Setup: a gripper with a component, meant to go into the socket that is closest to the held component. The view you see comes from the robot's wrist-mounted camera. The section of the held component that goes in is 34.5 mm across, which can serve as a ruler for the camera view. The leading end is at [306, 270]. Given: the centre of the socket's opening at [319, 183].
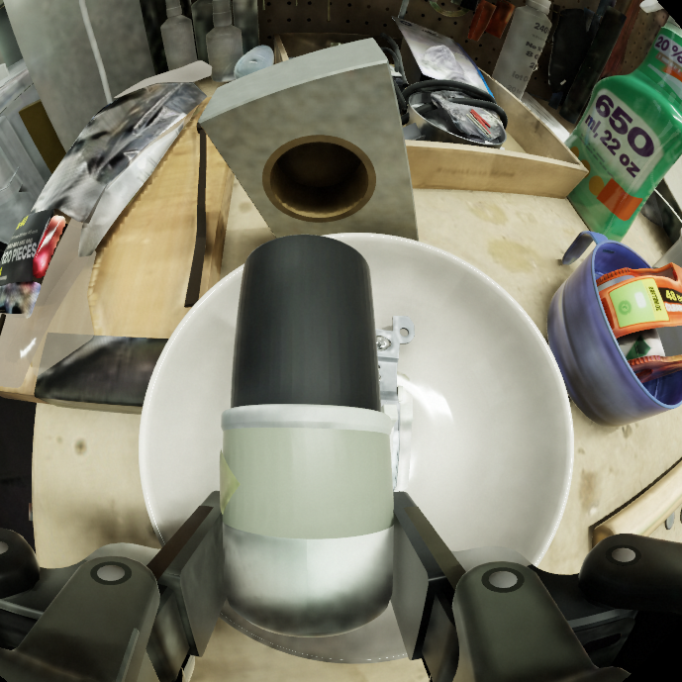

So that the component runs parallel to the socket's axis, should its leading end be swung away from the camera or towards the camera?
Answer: Away
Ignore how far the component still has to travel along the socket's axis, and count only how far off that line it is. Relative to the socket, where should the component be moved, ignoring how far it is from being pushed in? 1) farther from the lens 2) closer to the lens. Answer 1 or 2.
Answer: 1
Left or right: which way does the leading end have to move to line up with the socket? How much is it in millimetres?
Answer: Right, 4 mm
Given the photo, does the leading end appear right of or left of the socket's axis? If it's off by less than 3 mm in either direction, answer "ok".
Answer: Left
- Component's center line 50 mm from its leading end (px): [305, 467]
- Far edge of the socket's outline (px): [318, 217]
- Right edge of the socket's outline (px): [368, 184]
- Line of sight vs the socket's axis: 38.7°
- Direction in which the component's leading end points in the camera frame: [0.00, -0.92, 0.40]
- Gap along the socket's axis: 42 mm
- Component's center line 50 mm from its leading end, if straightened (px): [305, 467]
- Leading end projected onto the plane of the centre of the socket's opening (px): [307, 175]
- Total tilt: 2.9°
